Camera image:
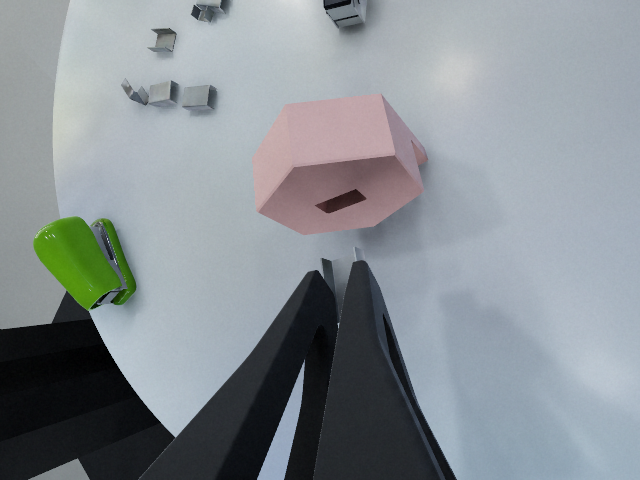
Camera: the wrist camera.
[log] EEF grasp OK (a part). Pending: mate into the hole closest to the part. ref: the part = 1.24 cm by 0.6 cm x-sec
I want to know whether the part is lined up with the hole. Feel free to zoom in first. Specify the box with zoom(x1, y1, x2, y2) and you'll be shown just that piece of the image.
zoom(240, 110, 430, 300)
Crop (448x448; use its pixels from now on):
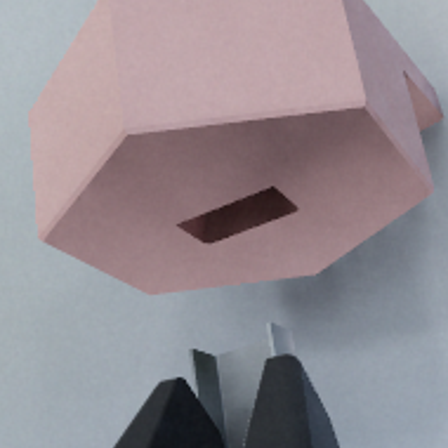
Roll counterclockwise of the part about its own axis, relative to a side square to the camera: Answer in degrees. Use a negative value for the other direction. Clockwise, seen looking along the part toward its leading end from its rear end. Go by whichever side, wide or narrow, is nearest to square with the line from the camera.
+30
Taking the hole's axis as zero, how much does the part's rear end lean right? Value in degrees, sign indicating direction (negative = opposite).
-1
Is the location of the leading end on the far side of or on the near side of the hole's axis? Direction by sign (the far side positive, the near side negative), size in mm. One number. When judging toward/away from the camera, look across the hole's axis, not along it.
-5
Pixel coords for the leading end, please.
[240, 340]
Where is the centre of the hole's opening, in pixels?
[238, 217]
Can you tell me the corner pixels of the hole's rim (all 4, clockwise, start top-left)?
[175, 224], [273, 186], [301, 210], [207, 245]
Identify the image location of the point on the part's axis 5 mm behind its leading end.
[246, 377]
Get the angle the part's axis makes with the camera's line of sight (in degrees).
72°
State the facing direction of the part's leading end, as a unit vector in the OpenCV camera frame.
[-0.12, -0.93, 0.35]
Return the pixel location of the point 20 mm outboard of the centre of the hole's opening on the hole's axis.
[260, 349]
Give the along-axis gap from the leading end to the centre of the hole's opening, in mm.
20 mm
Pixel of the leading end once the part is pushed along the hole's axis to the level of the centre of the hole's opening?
[218, 203]
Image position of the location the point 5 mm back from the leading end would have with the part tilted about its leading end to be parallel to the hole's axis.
[246, 377]
